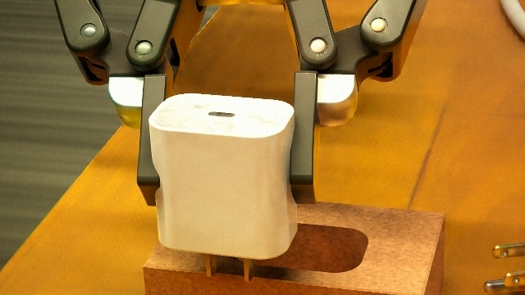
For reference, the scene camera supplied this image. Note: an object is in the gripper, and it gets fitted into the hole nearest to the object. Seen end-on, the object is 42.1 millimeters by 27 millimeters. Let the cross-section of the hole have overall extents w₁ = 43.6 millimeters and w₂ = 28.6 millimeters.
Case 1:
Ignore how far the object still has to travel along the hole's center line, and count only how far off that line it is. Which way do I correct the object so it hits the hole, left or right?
right
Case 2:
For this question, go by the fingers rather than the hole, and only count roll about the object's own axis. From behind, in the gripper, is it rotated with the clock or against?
with
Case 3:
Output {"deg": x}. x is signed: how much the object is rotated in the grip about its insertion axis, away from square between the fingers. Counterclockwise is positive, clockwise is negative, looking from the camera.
{"deg": -10}
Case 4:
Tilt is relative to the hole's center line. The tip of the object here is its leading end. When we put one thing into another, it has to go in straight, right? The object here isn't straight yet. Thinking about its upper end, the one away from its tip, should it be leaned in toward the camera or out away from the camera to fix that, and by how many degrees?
In toward the camera, 2 degrees.
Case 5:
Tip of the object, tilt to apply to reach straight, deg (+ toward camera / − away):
-2°
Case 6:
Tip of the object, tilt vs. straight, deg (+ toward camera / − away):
2°
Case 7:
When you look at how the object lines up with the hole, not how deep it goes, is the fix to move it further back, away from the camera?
Yes
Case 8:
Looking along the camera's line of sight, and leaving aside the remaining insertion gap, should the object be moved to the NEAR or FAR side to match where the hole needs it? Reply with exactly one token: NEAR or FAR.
FAR
